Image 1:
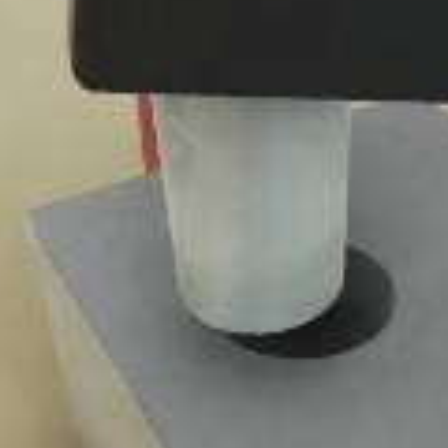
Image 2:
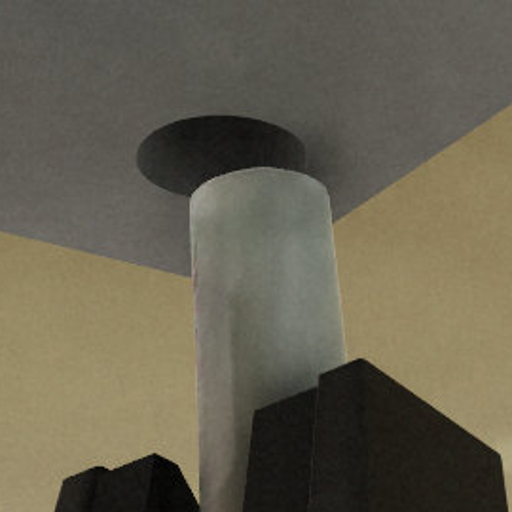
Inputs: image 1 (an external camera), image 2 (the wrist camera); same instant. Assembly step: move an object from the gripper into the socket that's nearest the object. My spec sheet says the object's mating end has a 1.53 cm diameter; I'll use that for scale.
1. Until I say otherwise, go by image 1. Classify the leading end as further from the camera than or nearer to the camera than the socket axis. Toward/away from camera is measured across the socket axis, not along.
Nearer

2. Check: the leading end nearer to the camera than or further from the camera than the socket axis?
Nearer

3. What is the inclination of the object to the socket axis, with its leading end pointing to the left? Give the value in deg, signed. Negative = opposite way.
-2

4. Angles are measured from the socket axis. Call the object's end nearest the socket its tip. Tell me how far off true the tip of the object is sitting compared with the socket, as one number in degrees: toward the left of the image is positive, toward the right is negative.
-2°

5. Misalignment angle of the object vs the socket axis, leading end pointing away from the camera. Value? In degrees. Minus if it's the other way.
3

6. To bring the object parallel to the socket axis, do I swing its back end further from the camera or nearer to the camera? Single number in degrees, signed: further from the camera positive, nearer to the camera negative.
3
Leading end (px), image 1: (261, 289)
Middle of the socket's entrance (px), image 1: (298, 293)
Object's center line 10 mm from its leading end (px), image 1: (255, 201)
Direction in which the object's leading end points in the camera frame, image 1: [0.12, 0.69, 0.71]
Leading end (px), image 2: (259, 189)
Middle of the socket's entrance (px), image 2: (222, 160)
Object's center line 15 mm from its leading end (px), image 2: (266, 318)
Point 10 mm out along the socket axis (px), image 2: (220, 243)
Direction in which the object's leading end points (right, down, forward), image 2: [-0.13, -0.84, 0.53]
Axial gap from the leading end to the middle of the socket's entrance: 2.6 mm
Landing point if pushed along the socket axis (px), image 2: (259, 169)
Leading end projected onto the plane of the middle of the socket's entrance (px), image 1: (261, 310)

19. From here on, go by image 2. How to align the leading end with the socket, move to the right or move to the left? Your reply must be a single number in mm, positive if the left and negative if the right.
4.0

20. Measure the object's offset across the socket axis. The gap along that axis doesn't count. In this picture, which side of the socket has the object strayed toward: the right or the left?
It has strayed toward the right.
